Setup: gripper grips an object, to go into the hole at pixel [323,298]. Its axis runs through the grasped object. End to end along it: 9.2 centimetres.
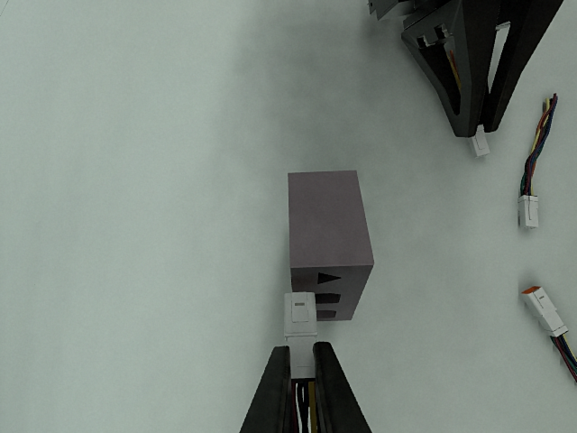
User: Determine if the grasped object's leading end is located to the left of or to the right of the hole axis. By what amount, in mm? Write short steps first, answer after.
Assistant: Leading end at (299, 296), hole at (323, 298)
Gap along the axis ≈ 4.9 mm
Pushed straight in, it lands at (298, 282)
Its miss has a component of 23.6 px to the left
Scale that way ≈ 2.62 px/mm
Offset = 23.6 / 2.62 = 9.0 mm
Final answer: Left, 9.0 mm
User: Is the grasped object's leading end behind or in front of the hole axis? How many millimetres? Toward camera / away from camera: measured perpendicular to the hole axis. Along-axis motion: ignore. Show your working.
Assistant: Leading end at (299, 296), hole at (323, 298)
Gap along the axis ≈ 4.9 mm
Pushed straight in, it lands at (298, 282)
Its miss has a component of 17.0 px toward the viewer
Scale that way ≈ 0.99 px/mm
Offset = 17.0 / 0.99 = 17.2 mm
Final answer: In front, 17.2 mm
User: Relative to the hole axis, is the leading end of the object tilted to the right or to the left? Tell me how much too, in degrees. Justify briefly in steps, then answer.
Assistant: Leading end at (299, 296)
30 mm back along its center line: (303, 394)
If it were straight, that would be at (302, 394)
The difference has a component of 0.9 px to the right
At about 3.38 px/mm, that's 0.9 / 3.38 = 0.3 mm
Its rear end leans asin(0.3 / 30) = 1° that way, so its leading end points to the left
Final answer: Left, 1°
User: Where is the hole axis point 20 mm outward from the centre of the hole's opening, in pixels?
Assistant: (327, 351)
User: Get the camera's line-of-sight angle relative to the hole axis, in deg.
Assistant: 70°
